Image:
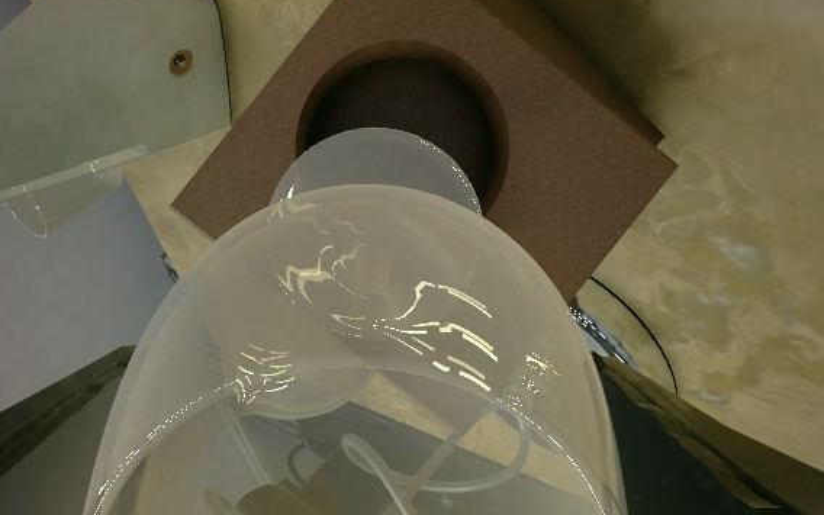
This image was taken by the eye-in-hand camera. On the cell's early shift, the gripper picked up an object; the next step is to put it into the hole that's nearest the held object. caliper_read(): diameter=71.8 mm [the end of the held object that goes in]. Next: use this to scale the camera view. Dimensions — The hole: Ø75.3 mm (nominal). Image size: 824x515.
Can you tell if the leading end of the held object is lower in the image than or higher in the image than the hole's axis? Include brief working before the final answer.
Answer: Leading end at (375, 235), hole at (402, 147)
Gap along the axis ≈ 16.3 mm
Pushed straight in, it lands at (375, 232)
Its miss has a component of 84.9 px down in the image
Scale that way ≈ 2.85 px/mm
Offset = 84.9 / 2.85 = 29.8 mm
Answer: Lower
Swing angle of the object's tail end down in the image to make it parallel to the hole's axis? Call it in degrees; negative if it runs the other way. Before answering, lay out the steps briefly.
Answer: Leading end at (375, 235)
50 mm back along its center line: (373, 274)
If it were straight, that would be at (374, 244)
The difference has a component of 30.3 px down in the image
At about 3.62 px/mm, that's 30.3 / 3.62 = 8.4 mm
Its tail end leans asin(8.4 / 50) = 10° that way, so its leading end points up in the image
Answer: -10
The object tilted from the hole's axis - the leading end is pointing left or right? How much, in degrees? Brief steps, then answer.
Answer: Leading end at (375, 235)
50 mm back along its center line: (373, 274)
If it were straight, that would be at (374, 244)
The difference has a component of 1.1 px left
At about 3.63 px/mm, that's 1.1 / 3.63 = 0.3 mm
Its tail end leans asin(0.3 / 50) = 0° that way
Answer: 0°
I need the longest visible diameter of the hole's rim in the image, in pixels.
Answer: 215
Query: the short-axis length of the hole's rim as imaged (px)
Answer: 213
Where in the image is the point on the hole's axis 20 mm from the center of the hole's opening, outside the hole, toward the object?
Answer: (404, 144)
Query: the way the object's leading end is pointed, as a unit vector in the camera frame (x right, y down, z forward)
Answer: [-0.02, -0.21, 0.98]
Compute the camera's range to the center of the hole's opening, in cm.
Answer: 30.3 cm
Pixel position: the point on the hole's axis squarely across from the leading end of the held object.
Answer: (404, 145)
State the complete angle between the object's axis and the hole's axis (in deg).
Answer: 10
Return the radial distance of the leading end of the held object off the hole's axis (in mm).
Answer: 31.3
